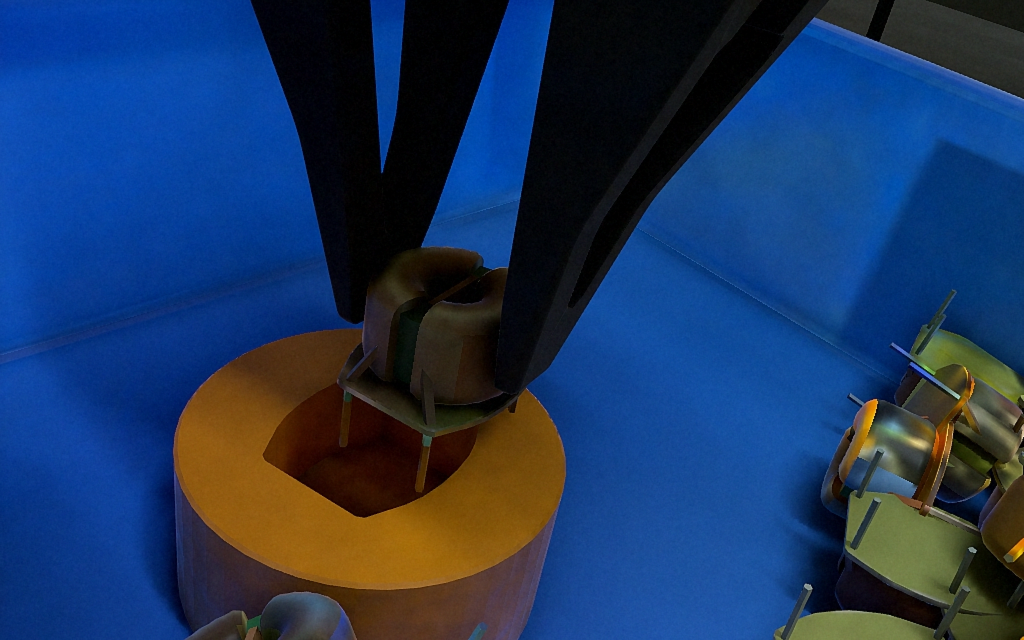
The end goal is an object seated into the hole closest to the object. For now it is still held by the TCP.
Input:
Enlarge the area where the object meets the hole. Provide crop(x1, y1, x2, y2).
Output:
crop(70, 80, 630, 640)
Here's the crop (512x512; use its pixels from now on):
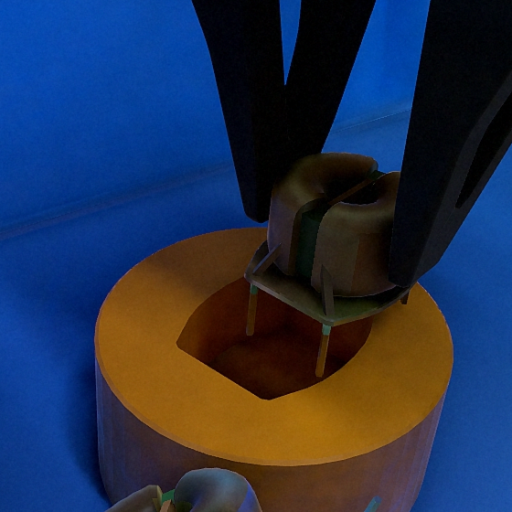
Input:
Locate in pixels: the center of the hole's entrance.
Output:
[281, 325]
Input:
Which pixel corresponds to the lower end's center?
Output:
[330, 317]
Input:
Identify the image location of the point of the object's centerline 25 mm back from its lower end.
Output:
[348, 205]
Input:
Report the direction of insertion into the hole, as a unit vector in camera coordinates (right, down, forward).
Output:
[-0.16, 0.83, 0.54]
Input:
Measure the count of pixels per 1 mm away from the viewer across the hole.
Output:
3.5
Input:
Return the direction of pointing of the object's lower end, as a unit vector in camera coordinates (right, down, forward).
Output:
[-0.17, 0.84, 0.52]
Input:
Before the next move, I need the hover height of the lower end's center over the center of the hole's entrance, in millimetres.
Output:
2.0 mm
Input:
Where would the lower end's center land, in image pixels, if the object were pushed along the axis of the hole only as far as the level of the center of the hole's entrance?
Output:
[329, 325]
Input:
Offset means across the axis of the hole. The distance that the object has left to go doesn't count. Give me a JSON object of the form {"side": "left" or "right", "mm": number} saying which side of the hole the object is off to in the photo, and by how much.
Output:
{"side": "right", "mm": 8.9}
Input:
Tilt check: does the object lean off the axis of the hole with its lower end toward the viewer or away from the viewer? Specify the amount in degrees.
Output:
toward, 1.0°
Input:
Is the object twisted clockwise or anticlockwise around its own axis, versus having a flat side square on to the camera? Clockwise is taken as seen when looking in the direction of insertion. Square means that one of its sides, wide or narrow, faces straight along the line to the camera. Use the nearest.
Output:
clockwise
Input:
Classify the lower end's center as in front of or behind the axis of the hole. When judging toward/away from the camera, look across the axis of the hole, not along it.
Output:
behind
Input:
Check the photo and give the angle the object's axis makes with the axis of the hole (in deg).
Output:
1.1°
